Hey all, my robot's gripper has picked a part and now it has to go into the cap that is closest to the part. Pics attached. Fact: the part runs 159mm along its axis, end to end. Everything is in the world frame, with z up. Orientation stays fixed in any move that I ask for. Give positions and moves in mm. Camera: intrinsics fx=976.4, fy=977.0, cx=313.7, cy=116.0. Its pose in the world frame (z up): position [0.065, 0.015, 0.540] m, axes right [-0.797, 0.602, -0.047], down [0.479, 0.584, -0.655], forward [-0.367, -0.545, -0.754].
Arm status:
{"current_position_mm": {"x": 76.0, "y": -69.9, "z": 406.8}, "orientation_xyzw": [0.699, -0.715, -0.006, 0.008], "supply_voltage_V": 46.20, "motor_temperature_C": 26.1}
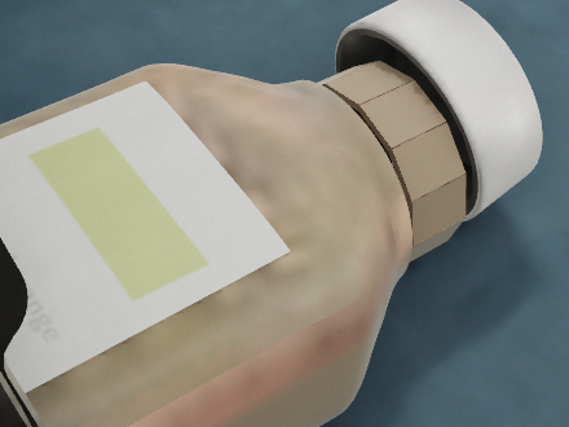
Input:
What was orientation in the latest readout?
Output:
[0.699, -0.715, -0.006, 0.008]
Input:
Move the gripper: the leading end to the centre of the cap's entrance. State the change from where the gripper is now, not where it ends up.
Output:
{"x": -3.2, "y": -3.0, "z": 2.4}
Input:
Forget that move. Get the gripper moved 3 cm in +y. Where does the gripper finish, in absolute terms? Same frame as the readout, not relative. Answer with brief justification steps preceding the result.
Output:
Now at {"x": 76.0, "y": -69.9, "z": 406.8}
Move by {"x": 0.0, "y": 30.0, "z": 0.0}
x: 76.0 + 0.0 = 76.0
y: -69.9 + 30.0 = -39.9
z: 406.8 + 0.0 = 406.8
Answer: {"x": 76.0, "y": -39.9, "z": 406.8}
